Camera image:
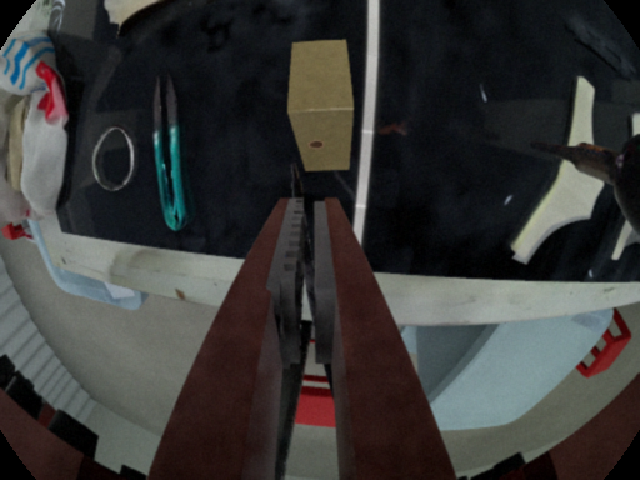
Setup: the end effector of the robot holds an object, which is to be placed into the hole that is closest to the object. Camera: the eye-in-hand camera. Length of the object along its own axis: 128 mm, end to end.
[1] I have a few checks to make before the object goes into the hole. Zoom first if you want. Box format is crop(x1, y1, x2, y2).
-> crop(210, 120, 340, 250)
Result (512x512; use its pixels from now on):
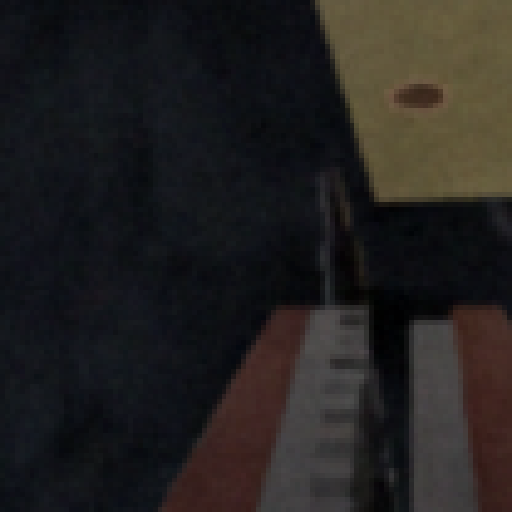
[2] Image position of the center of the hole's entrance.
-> (419, 96)
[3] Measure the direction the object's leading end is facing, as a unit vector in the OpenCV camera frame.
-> [-0.18, -0.87, 0.46]
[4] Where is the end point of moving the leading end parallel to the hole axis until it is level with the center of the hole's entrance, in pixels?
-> (330, 127)
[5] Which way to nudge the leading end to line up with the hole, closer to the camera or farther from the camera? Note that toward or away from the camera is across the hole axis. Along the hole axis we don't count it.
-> Closer
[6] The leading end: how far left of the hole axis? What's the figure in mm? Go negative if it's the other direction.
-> 9
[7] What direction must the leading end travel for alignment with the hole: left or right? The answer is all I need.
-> Right
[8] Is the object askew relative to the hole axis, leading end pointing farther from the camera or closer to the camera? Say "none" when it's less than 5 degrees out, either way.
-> Farther
